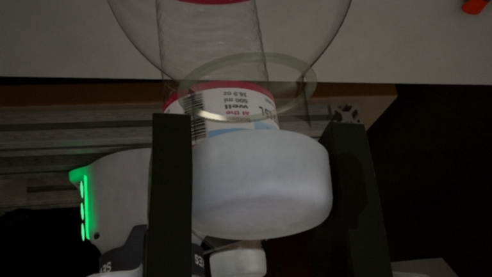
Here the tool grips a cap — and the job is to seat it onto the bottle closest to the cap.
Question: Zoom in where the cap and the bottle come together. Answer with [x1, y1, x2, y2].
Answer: [170, 30, 380, 240]
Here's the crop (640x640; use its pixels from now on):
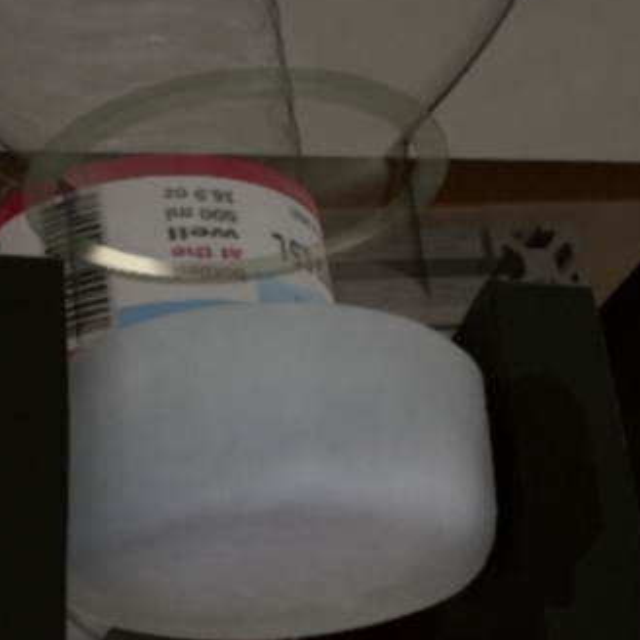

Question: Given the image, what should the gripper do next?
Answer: Tilt the cap's rear end 3° right and 4° away from the camera, pivoting on its leading end. Shift the cap 2.1 mm towards the camera. Then guide it straight on.

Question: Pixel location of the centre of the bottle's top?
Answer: [255, 335]

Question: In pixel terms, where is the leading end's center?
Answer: [257, 404]

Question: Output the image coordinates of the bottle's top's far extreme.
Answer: [262, 397]

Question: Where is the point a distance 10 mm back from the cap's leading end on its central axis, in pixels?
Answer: [267, 555]

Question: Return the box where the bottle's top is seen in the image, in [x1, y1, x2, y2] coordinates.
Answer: [76, 255, 432, 400]

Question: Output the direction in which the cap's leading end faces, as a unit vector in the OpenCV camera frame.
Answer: [-0.05, -0.89, 0.46]

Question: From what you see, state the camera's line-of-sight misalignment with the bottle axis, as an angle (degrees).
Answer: 67°

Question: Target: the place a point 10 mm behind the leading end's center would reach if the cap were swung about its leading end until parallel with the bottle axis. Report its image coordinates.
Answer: [276, 558]

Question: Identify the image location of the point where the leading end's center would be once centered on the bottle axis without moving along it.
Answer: [262, 391]

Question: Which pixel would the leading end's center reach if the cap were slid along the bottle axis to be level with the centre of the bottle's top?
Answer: [250, 349]
